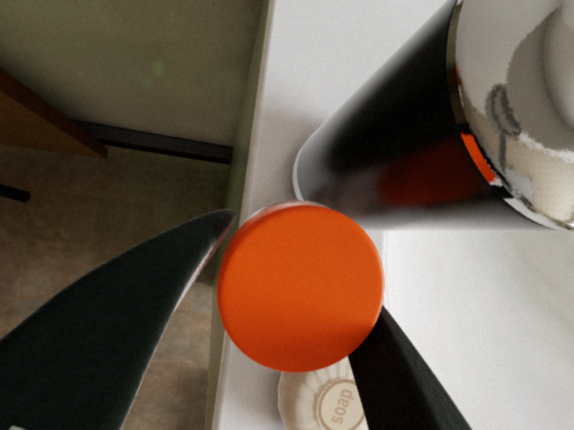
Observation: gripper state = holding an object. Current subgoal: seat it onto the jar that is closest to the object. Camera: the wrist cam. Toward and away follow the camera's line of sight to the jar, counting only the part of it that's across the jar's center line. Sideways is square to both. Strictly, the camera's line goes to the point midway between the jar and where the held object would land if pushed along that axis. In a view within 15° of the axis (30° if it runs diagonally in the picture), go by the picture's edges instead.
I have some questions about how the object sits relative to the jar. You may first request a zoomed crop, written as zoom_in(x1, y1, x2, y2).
zoom_in(150, 120, 410, 380)
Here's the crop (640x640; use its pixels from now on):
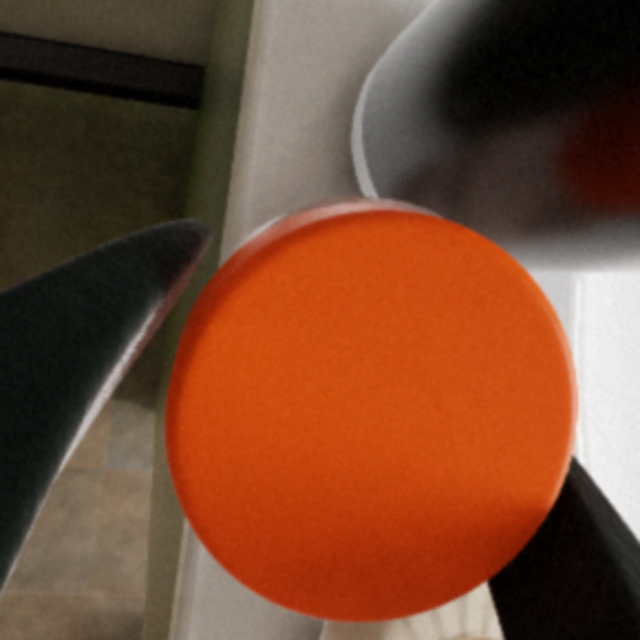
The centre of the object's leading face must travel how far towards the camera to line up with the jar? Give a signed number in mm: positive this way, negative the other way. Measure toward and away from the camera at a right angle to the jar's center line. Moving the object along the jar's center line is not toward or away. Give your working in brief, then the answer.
Leading end at [357, 384], jar at [378, 341]
Gap along the axis ≈ 16.1 mm
Pushed straight on, it lands at [333, 370]
Its miss has a component of 29.9 px closer to the camera
Scale that way ≈ 5.52 px/mm
Offset = 29.9 / 5.52 = 5.4 mm
So: -5.4
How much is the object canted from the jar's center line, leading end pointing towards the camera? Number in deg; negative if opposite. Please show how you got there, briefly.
Leading end at [357, 384]
10 mm back along its center line: [371, 405]
If it were straight, that would be at [376, 395]
The difference has a component of 0.3 px closer to the camera
At about 6.9 px/mm, that's 0.3 / 6.9 = 0.0 mm
Its back end leans asin(0.0 / 10) = 0° that way
So: 0
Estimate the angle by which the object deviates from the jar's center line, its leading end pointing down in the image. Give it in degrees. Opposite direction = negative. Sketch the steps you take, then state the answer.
Leading end at [357, 384]
10 mm back along its center line: [371, 405]
If it were straight, that would be at [376, 395]
The difference has a component of 11.4 px down in the image
At about 7.35 px/mm, that's 11.4 / 7.35 = 1.6 mm
Its back end leans asin(1.6 / 10) = 9° that way, so its leading end points up in the image
So: -9
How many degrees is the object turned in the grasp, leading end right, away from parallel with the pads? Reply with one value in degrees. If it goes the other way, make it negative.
0
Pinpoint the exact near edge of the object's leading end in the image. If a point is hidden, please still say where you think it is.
[190, 312]
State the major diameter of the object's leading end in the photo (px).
364 px
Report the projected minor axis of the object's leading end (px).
344 px
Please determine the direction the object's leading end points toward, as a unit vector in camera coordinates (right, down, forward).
[-0.16, -0.09, 0.98]
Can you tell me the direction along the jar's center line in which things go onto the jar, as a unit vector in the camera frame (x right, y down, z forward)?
[-0.23, 0.05, 0.97]
